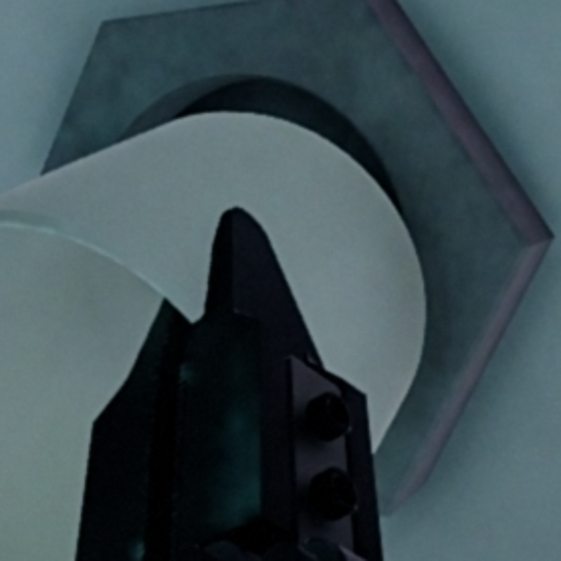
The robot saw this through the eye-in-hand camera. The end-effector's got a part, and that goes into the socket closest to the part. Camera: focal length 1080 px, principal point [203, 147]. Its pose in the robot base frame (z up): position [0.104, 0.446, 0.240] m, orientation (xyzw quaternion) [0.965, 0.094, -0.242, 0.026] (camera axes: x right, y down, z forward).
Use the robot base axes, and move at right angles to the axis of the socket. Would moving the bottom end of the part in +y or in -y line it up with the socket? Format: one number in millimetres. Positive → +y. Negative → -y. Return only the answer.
3.6

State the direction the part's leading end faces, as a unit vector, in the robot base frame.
[-0.07, 0.24, -0.97]

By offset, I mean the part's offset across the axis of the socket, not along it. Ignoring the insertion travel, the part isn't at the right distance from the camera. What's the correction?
Move it farther from the camera.

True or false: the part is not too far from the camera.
True

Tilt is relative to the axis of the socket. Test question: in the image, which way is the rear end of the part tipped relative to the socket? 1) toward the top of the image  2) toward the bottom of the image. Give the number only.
2

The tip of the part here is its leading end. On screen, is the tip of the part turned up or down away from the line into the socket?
up

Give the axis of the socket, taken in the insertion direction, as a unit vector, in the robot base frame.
[0.00, 0.00, -1.00]
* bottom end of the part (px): [252, 284]
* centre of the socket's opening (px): [234, 252]
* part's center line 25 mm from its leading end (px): [198, 331]
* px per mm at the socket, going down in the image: 4.5
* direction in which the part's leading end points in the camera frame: [0.44, -0.25, 0.86]
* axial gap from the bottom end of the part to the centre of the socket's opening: 9.7 mm
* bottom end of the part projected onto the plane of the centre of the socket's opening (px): [271, 279]
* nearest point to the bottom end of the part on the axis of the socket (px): [214, 256]
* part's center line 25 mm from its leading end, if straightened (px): [194, 299]
